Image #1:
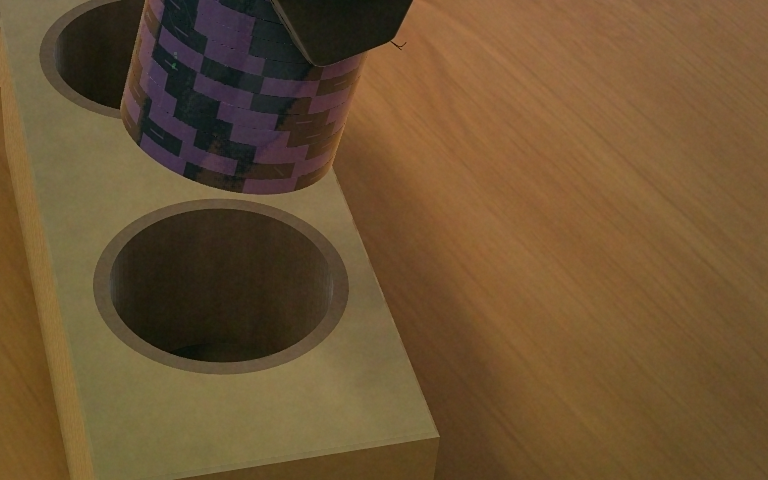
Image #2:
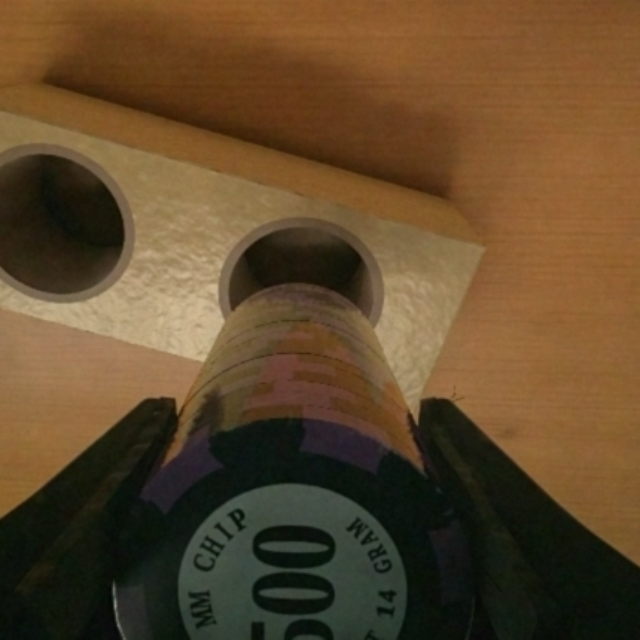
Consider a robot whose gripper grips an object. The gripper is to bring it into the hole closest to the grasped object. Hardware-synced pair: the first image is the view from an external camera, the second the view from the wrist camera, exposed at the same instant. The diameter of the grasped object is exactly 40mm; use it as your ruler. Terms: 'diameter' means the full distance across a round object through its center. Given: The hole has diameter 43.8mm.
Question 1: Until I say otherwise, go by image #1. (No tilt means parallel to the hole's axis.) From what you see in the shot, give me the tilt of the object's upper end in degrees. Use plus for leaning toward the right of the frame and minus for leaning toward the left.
12°

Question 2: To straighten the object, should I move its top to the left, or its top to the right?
Top to the left

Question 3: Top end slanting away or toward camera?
away

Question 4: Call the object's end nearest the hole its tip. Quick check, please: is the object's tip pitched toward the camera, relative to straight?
Yes
